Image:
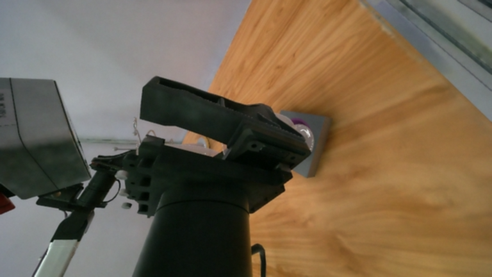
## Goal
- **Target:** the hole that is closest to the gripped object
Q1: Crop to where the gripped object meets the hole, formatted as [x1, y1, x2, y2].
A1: [250, 100, 350, 200]
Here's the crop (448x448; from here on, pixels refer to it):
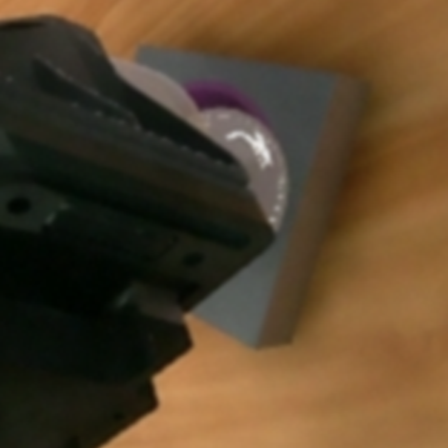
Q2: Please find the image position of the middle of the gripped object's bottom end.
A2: [214, 190]
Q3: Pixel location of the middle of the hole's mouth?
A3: [192, 172]
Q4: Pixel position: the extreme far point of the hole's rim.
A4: [129, 167]
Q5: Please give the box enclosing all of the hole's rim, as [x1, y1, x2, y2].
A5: [129, 89, 269, 255]
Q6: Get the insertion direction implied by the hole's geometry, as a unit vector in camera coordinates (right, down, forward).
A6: [0.82, 0.06, 0.56]
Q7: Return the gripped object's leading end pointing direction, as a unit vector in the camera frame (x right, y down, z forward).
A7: [0.84, 0.11, 0.54]
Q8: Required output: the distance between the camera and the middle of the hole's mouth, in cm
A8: 25.0 cm
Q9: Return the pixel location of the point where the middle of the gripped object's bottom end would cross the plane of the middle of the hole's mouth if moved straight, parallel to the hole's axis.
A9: [219, 190]
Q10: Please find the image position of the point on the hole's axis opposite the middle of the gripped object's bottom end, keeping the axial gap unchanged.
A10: [187, 171]
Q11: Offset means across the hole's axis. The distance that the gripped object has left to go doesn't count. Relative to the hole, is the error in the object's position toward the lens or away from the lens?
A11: Toward the lens
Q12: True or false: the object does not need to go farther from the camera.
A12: False
